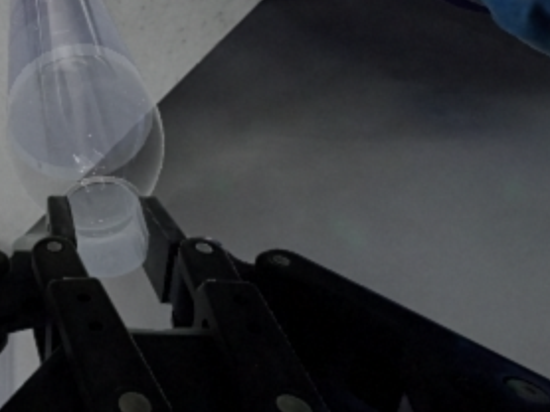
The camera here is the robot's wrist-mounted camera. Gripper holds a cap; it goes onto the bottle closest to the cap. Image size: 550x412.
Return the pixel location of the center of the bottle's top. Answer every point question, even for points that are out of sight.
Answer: (100, 214)
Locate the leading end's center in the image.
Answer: (100, 214)
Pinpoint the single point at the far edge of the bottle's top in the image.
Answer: (106, 244)
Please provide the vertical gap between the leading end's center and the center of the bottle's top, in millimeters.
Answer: 1.9
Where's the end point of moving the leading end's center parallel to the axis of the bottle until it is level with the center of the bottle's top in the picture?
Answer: (100, 210)
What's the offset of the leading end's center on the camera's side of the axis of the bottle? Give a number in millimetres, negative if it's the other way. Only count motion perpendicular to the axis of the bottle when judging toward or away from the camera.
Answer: +1.7
